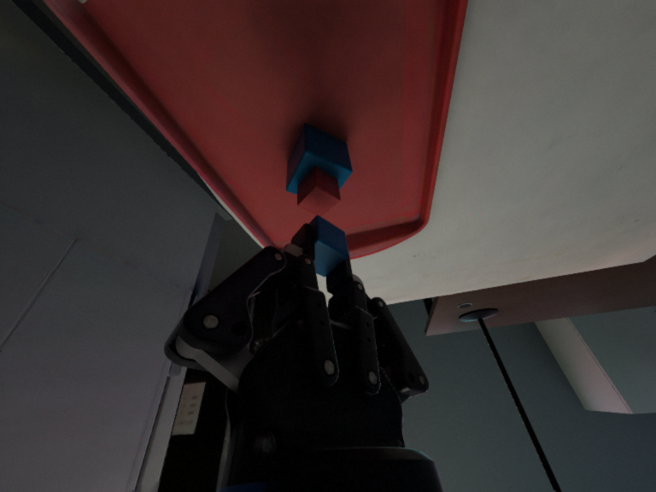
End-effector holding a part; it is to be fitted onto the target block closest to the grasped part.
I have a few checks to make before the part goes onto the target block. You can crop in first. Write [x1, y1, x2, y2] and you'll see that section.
[230, 150, 380, 300]
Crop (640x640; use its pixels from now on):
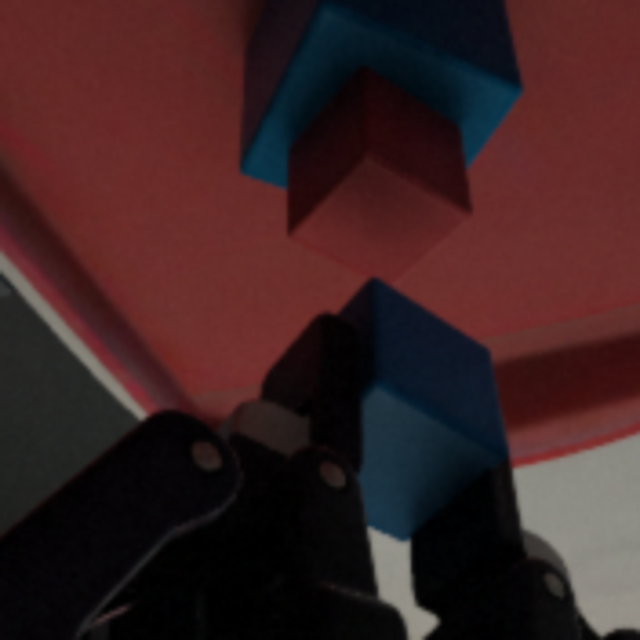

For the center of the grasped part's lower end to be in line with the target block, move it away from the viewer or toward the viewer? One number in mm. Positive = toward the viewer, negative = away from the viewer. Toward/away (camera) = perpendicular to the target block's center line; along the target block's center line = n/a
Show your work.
Leading end at (386, 360), target block at (379, 227)
Gap along the axis ≈ 35.1 mm
Pushed straight on, it lands at (378, 229)
Its miss has a component of 1.6 px away from the viewer
Scale that way ≈ 3.43 px/mm
Offset = 1.6 / 3.43 = 0.5 mm
Answer: 0.5

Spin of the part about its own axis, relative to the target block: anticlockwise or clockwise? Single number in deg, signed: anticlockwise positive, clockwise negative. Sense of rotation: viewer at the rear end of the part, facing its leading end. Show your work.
Across its leading end, its midline runs from (324, 323) to (444, 394)
Matched to the target block, that would run from (323, 324) to (444, 394)
So it's rolled about 0°
Answer: 0

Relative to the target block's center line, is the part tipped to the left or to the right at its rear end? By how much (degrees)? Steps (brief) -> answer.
Leading end at (386, 360)
20 mm back along its center line: (389, 432)
If it were straight, that would be at (391, 448)
The difference has a component of 0.9 px to the left
At about 5.61 px/mm, that's 0.9 / 5.61 = 0.2 mm
Its rear end leans asin(0.2 / 20) = 1° that way, so its leading end points to the right
Answer: 1° left

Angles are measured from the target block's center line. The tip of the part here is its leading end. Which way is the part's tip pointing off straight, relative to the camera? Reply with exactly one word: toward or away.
away

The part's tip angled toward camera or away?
away
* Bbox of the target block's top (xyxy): [283, 151, 476, 292]
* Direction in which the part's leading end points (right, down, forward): [-0.06, -0.67, 0.74]
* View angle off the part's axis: 39°
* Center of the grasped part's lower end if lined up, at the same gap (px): (388, 358)
